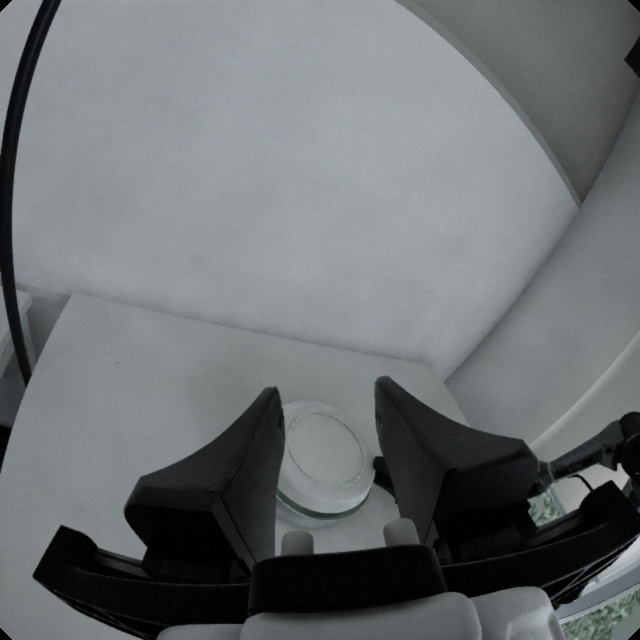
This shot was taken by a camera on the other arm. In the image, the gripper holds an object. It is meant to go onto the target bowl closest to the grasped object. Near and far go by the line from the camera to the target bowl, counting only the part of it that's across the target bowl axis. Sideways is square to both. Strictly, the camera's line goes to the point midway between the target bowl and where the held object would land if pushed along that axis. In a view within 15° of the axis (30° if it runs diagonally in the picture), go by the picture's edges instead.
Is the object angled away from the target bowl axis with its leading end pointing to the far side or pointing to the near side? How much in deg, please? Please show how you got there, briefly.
If it were straight, the object would be seen about 40° from end-on
It's seen about 41° from end-on
Its tail end leans 41 - 40 = 1° to the far side, so its leading end points to the near side
Answer: 1° to the near side
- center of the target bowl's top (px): (320, 462)
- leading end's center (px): (320, 454)
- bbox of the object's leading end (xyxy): [259, 403, 372, 513]
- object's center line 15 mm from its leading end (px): (325, 449)
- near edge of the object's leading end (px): (280, 490)
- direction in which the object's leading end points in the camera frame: [-0.47, 0.74, 0.49]
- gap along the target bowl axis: 16.7 mm
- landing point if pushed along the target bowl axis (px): (315, 459)
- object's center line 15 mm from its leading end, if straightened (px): (325, 449)
